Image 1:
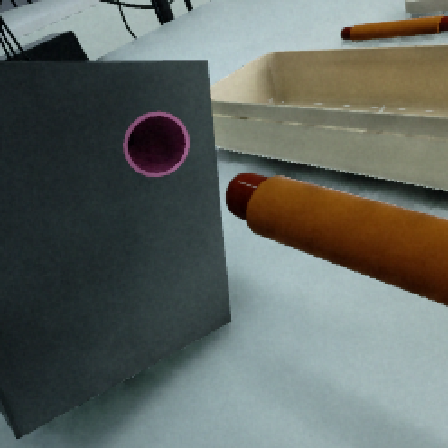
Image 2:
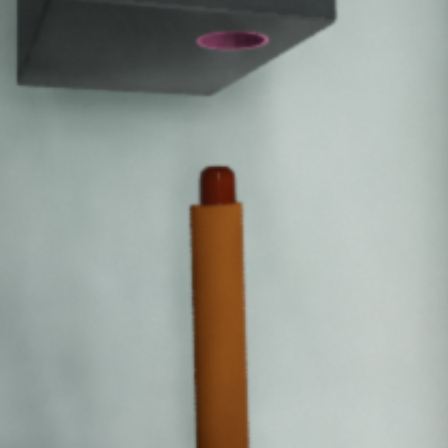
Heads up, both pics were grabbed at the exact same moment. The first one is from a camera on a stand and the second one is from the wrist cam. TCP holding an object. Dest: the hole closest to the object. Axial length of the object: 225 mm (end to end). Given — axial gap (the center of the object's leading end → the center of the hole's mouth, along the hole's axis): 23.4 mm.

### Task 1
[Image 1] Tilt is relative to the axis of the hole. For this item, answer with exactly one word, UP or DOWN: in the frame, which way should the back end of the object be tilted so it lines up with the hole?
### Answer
UP
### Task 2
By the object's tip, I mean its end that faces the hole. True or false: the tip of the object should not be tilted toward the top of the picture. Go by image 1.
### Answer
True
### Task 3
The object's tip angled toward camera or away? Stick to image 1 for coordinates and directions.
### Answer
toward
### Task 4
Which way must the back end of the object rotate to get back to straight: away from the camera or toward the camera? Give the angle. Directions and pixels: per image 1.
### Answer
Toward the camera, 2°
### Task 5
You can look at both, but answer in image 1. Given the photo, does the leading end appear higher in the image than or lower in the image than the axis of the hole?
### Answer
Lower
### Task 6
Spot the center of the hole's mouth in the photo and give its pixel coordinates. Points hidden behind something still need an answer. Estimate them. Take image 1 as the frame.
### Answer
(158, 145)
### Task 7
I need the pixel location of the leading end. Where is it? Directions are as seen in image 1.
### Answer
(236, 192)
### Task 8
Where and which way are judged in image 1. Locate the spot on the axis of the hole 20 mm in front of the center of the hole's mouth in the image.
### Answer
(227, 158)
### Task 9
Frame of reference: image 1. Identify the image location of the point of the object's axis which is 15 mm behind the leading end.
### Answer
(312, 217)
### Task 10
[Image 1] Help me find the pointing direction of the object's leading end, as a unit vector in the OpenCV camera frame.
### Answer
[-0.75, -0.33, 0.57]
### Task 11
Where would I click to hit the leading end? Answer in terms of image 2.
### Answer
(216, 165)
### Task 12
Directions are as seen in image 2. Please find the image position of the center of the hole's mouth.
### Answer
(232, 40)
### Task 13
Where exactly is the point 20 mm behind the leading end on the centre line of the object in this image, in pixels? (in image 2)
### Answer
(218, 268)
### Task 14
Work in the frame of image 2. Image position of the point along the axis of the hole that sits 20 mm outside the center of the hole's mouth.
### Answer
(233, 145)
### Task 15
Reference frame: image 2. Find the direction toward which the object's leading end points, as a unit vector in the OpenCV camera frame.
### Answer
[-0.02, -1.00, 0.00]
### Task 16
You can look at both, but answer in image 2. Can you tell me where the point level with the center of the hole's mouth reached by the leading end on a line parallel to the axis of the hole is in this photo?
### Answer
(215, 47)
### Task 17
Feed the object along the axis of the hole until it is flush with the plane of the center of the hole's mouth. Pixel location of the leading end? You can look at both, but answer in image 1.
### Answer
(154, 171)
